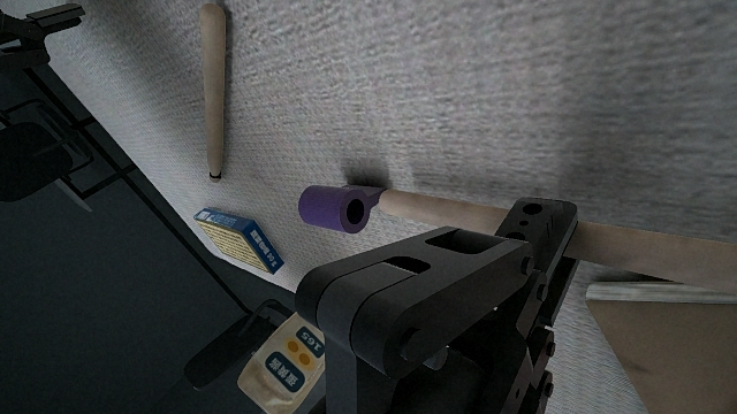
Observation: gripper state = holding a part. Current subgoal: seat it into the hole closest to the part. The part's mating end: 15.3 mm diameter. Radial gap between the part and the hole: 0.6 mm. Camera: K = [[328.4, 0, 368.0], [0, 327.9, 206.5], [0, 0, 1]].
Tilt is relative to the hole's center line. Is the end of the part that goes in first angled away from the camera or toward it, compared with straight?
away
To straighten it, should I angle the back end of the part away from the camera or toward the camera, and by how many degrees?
Away from the camera, 4 degrees
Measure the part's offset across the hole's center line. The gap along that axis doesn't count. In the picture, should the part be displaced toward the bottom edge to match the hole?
Yes
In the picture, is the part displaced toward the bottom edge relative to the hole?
No
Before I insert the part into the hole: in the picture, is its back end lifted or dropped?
Dropped
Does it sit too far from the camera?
Yes.
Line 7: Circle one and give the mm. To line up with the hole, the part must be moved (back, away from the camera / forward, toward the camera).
Forward, toward the camera, 3 mm
